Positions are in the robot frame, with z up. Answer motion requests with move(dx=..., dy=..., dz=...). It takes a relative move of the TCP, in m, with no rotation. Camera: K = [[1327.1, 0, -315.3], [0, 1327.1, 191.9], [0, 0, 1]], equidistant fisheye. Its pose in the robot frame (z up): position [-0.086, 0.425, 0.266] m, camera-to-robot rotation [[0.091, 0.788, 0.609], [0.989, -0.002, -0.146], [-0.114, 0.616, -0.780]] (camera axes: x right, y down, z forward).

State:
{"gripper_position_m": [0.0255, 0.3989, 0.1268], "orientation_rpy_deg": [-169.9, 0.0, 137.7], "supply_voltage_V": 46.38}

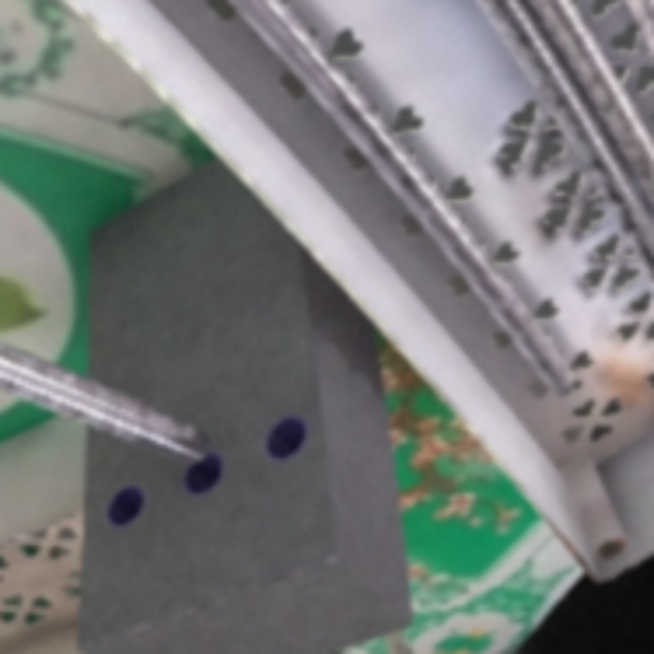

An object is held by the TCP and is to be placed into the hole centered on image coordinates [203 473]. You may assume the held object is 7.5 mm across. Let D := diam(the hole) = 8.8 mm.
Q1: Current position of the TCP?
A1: [0.0255, 0.3989, 0.1268]

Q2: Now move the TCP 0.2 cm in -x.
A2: move(dx=-0.0020, dy=0.0000, dz=0.0000)
